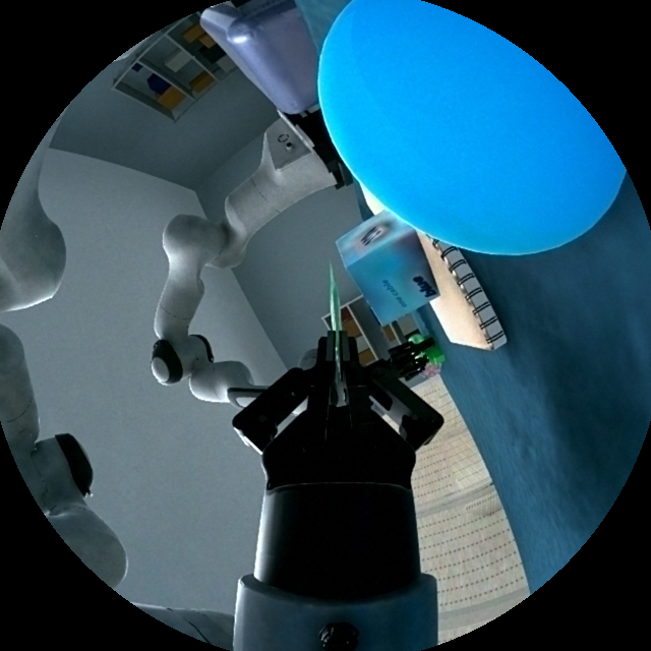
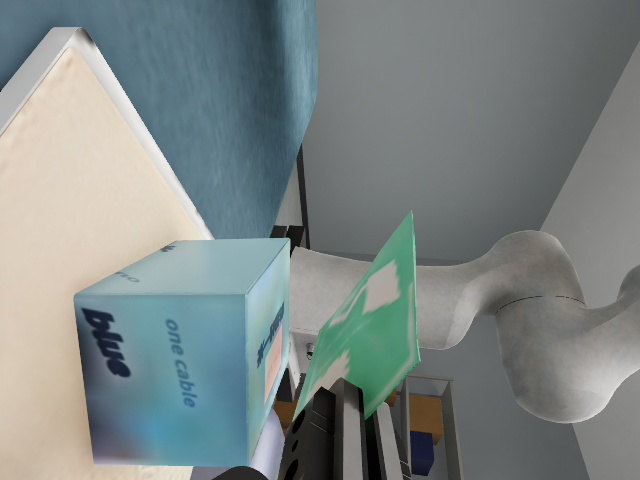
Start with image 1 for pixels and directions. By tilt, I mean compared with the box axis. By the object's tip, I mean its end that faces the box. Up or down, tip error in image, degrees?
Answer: Down 25°

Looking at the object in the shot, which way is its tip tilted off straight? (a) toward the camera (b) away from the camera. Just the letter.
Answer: b

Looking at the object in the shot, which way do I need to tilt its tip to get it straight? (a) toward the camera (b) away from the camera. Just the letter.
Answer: a

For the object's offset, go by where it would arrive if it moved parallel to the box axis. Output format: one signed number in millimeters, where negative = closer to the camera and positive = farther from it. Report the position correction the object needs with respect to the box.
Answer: 5.2

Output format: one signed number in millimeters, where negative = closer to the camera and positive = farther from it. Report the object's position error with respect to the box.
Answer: -5.2

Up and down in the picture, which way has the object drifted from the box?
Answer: Down
